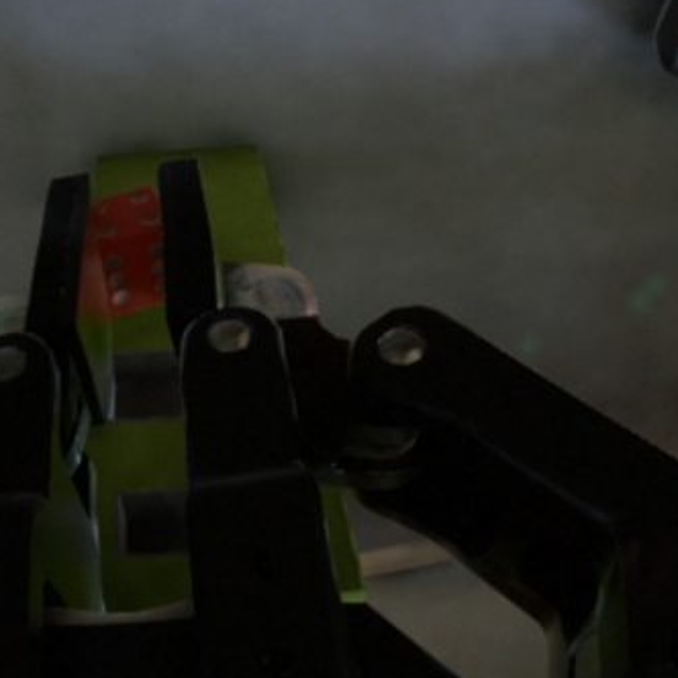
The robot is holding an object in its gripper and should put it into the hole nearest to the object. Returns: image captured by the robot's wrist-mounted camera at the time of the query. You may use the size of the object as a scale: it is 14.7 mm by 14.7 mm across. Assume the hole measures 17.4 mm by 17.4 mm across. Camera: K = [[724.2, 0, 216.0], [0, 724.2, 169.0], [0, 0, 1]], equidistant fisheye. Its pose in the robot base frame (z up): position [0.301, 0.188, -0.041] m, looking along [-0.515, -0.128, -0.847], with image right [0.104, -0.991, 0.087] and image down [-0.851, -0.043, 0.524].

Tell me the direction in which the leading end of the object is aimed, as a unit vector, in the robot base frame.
[-0.98, -0.20, 0.04]

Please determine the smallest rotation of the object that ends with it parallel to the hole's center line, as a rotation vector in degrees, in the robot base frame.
[0, -2, -4]

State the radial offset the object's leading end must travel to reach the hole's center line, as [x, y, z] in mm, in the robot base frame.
[0.0, -0.4, -0.3]

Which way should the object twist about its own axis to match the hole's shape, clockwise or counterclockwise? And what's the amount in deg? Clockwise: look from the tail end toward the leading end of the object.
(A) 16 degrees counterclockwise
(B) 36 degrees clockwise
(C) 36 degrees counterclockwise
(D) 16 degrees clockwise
D

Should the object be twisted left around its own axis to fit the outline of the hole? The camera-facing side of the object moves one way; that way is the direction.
Yes

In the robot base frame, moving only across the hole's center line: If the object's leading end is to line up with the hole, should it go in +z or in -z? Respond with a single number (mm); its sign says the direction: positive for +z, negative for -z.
-0.3

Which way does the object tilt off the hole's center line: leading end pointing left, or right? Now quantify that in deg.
Right, 3 degrees

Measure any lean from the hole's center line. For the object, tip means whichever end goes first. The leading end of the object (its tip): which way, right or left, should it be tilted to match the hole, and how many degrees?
Left, 3°

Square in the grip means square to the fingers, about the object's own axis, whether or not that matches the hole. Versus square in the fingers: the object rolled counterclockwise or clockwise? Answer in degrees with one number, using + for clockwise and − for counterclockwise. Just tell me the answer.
-15

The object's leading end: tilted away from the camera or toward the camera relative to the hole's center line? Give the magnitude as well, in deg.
Toward, 3 degrees

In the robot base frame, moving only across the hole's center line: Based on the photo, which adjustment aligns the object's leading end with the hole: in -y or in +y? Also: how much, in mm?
-y, 0.4 mm
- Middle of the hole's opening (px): (151, 383)
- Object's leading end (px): (135, 284)
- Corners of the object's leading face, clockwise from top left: (86, 272), (163, 250), (188, 296), (104, 321)
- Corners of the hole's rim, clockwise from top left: (109, 355), (192, 349), (197, 414), (107, 419)
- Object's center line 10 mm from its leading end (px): (125, 237)
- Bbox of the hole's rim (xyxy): [107, 349, 197, 419]
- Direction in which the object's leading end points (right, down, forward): [0.10, 0.86, 0.50]
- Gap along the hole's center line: 26.8 mm
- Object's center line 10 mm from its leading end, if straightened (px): (129, 238)
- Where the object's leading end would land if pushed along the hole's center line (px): (149, 385)
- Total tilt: 4 degrees
